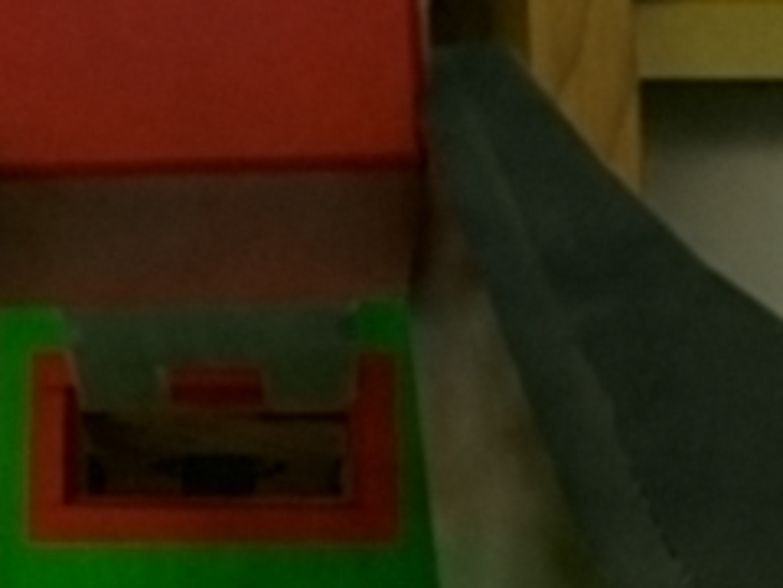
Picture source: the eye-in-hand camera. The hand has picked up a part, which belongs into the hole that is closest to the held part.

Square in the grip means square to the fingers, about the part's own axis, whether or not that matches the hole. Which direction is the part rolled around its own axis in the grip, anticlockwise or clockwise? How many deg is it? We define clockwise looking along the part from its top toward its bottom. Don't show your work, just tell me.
0 degrees

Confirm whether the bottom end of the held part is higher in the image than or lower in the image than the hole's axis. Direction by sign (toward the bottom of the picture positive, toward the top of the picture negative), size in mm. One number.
-2.4

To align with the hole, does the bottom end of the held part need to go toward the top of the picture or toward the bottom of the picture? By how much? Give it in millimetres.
down, 2.4 mm

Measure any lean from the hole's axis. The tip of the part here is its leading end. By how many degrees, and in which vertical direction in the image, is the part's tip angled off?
4° down
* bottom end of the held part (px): (219, 383)
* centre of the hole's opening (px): (212, 446)
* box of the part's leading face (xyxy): [99, 352, 340, 413]
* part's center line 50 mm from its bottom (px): (184, 81)

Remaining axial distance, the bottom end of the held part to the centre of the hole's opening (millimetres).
Hard to tell from nearly end-on: roughly 0 to 18 mm. A side view would help.
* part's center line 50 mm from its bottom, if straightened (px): (195, 148)
